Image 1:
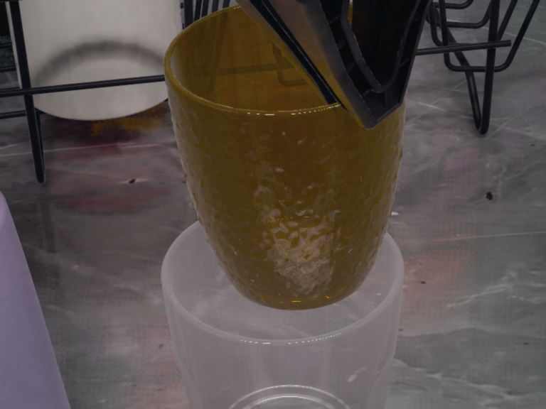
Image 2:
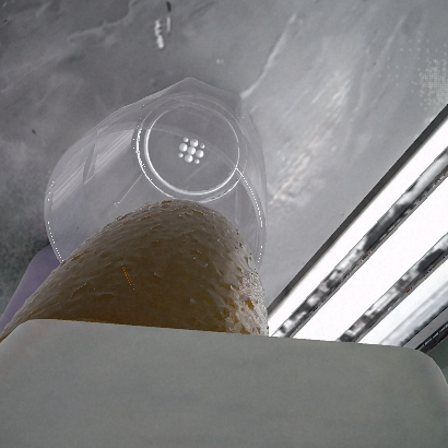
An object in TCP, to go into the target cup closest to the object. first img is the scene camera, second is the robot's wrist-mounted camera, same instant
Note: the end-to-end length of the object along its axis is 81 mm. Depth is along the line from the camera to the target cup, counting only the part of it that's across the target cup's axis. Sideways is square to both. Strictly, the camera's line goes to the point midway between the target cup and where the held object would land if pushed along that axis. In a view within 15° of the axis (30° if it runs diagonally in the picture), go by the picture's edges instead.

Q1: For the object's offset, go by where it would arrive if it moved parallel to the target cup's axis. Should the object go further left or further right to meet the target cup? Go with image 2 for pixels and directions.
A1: left

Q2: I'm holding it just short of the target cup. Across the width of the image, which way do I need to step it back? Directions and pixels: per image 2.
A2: To the left.

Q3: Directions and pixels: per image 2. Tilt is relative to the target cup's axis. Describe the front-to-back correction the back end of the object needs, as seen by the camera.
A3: Leaning toward the camera
